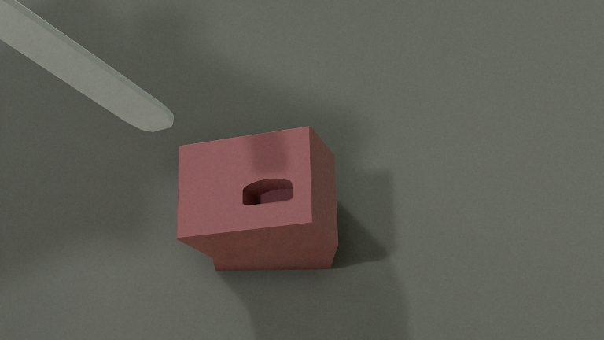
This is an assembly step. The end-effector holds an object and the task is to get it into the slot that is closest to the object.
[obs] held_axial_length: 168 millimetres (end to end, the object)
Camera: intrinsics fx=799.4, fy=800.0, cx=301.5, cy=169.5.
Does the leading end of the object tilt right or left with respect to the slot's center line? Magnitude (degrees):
Right, 11°
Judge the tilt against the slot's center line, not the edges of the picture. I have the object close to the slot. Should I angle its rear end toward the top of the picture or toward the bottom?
Bottom
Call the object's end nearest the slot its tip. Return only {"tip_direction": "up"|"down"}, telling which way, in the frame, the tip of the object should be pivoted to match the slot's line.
{"tip_direction": "up"}
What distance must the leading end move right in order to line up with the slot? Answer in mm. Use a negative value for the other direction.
7
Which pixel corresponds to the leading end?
(162, 125)
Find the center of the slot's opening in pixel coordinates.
(267, 190)
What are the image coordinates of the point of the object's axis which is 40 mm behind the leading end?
(40, 42)
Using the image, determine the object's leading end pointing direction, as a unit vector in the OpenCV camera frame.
[0.49, 0.38, 0.78]
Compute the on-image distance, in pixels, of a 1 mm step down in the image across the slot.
3.1
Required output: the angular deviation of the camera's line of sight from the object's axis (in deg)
48°
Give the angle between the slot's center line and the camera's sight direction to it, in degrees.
27°
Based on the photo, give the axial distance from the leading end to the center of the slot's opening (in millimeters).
55 mm
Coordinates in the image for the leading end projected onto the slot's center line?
(188, 124)
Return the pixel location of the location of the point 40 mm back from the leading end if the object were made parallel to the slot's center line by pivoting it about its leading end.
(69, 52)
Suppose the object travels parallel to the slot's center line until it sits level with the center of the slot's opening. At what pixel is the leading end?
(246, 190)
